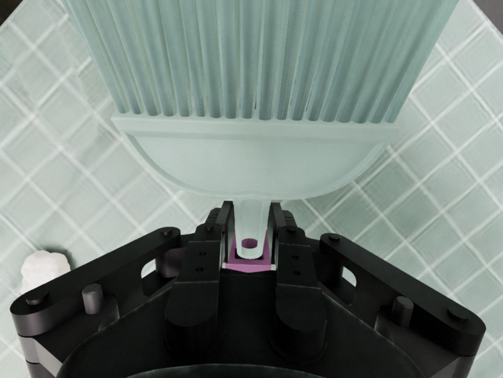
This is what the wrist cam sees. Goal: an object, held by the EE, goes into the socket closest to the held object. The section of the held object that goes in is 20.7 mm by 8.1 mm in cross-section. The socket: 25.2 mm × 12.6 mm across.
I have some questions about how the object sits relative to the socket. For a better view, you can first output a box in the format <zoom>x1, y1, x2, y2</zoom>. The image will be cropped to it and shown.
<zoom>200, 180, 330, 310</zoom>
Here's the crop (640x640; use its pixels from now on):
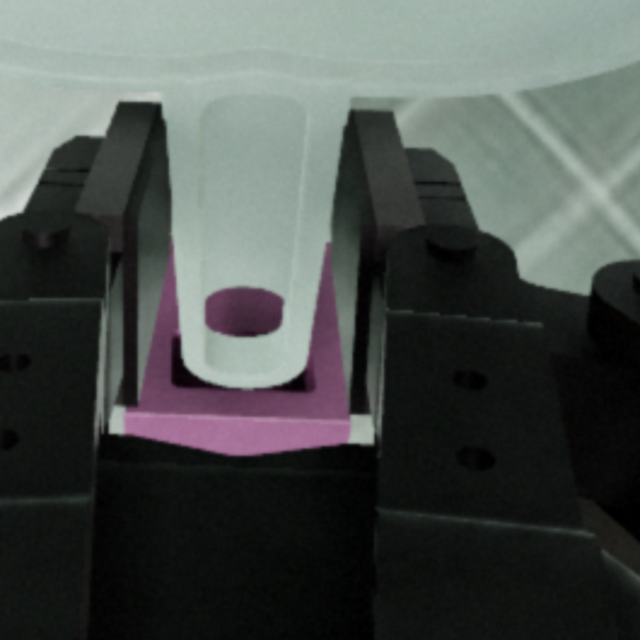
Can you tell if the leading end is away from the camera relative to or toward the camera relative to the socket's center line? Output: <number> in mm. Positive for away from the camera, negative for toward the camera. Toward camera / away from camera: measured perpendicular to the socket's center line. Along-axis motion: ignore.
-3.8
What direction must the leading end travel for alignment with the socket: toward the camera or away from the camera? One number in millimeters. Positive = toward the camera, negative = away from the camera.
-3.8
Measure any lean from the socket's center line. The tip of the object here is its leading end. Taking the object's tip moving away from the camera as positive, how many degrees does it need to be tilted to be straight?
-12°
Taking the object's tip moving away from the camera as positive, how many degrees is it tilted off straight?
12°
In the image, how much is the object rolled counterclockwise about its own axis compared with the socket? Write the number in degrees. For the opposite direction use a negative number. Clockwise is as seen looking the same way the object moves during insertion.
-1
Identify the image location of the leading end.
(241, 368)
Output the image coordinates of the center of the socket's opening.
(242, 359)
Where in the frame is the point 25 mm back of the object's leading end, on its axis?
(245, 294)
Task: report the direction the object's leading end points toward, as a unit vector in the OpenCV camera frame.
[-0.03, 0.65, 0.76]
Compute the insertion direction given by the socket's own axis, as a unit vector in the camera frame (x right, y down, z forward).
[-0.05, 0.80, 0.60]
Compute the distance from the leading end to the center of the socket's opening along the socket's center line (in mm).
2.4 mm
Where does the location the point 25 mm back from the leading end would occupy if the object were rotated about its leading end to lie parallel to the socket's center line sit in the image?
(247, 266)
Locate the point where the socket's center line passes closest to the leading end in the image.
(243, 350)
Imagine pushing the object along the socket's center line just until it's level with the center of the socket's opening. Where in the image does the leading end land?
(240, 377)
